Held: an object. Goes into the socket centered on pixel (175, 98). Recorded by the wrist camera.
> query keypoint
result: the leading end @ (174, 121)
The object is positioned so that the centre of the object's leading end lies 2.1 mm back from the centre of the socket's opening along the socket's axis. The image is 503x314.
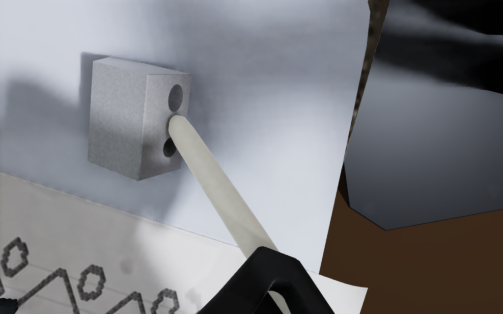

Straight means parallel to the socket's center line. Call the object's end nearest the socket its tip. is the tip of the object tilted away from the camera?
yes
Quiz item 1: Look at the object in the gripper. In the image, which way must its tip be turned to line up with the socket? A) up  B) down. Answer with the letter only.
B
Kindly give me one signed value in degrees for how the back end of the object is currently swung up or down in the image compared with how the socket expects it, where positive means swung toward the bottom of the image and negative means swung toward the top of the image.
+24°
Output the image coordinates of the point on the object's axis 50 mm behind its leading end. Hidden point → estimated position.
(220, 191)
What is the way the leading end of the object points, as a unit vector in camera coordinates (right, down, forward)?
[-0.47, -0.59, 0.65]
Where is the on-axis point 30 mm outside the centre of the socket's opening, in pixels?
(229, 112)
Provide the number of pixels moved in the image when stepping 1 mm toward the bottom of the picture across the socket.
2.2
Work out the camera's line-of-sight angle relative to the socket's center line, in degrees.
52°
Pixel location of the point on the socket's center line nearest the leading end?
(179, 99)
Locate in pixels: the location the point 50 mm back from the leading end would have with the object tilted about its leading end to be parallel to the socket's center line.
(268, 149)
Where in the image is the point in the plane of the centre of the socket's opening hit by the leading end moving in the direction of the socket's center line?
(171, 120)
